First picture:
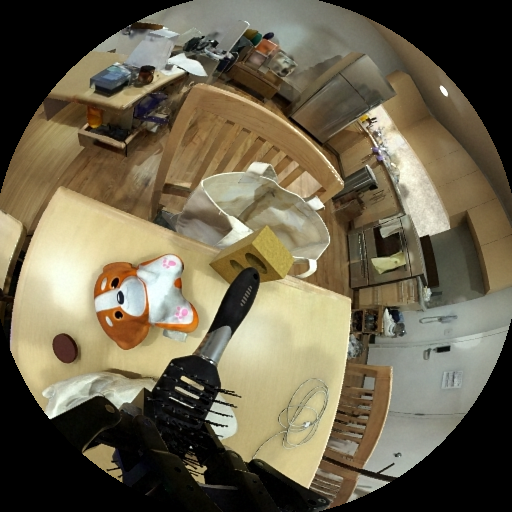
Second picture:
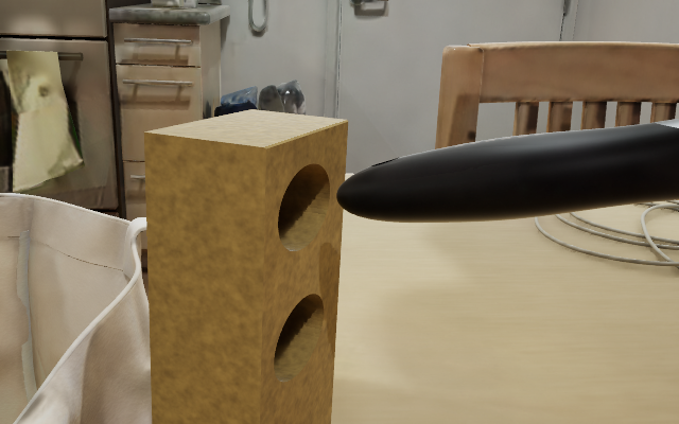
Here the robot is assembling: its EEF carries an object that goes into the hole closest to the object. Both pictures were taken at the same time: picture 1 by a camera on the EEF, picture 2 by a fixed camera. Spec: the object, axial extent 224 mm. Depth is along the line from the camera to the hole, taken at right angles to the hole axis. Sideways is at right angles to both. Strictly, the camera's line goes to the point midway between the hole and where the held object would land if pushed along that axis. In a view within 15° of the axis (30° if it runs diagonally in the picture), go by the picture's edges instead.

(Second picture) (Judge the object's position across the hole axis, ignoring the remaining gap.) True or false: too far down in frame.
False

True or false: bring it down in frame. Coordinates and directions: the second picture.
True

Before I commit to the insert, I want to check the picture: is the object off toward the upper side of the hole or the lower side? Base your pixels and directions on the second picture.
It's off toward the upper side in the picture.

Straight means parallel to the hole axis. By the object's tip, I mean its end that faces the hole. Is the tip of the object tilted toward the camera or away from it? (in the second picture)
away

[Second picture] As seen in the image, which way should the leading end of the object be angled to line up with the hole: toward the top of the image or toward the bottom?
top

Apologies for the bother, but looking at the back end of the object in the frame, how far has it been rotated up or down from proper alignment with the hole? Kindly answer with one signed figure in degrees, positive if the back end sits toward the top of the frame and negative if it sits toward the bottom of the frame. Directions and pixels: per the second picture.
+13.6°

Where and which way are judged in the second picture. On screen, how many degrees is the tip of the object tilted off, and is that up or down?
13.6°, down
